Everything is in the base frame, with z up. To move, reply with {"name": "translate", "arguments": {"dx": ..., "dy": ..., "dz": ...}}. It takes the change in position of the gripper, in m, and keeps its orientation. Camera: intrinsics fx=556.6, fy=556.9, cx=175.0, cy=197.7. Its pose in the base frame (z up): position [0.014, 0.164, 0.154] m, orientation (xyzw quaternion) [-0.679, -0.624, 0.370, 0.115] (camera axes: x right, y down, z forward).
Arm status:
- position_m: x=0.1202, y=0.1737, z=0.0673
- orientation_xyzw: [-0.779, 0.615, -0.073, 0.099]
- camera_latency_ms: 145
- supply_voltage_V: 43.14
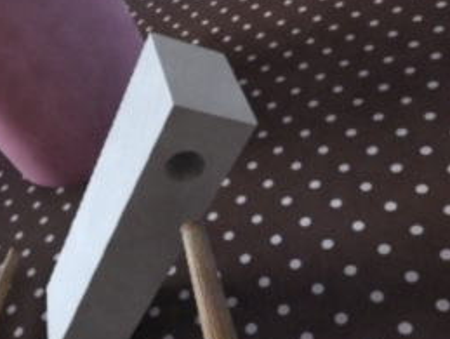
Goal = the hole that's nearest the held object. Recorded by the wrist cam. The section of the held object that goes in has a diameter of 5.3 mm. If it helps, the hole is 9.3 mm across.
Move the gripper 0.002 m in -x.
{"name": "translate", "arguments": {"dx": -0.0020, "dy": 0.0000, "dz": 0.0000}}
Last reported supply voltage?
43.14 V
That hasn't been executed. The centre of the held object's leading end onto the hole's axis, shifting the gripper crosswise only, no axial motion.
{"name": "translate", "arguments": {"dx": -0.0006, "dy": 0.0023, "dz": 0.0013}}
